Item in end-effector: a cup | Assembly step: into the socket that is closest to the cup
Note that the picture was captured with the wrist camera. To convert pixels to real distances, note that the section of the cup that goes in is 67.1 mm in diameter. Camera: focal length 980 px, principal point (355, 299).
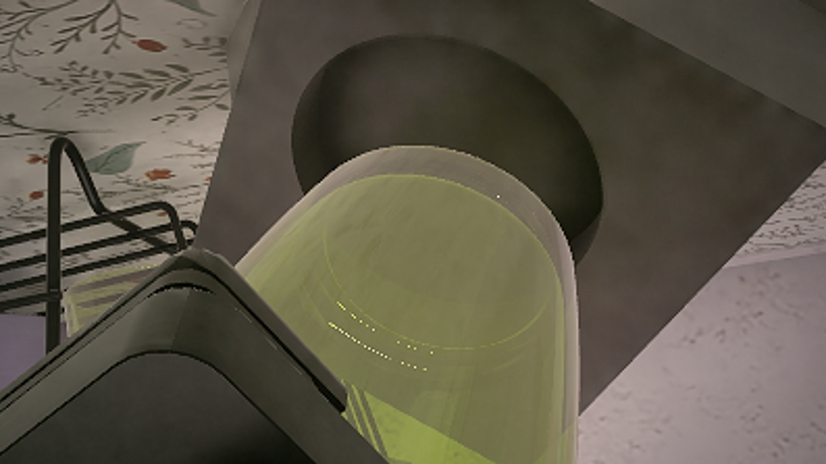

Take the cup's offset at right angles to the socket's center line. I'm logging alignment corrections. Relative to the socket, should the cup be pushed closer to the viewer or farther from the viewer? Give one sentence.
It should be pushed closer to the viewer.
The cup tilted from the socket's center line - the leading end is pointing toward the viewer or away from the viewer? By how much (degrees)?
Away, 3 degrees
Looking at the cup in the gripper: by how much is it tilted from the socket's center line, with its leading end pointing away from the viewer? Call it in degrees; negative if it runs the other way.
3
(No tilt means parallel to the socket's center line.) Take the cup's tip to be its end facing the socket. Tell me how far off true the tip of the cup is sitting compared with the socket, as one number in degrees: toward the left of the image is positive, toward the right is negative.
3°
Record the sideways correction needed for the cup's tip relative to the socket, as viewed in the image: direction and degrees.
Right, 3°
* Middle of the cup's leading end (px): (435, 260)
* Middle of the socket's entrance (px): (439, 182)
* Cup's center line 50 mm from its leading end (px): (369, 423)
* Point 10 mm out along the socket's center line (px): (423, 210)
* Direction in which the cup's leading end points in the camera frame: [0.31, -0.64, 0.70]
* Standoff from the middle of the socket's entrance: 4 mm
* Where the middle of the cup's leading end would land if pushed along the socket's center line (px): (441, 249)
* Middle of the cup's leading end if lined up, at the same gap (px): (433, 192)
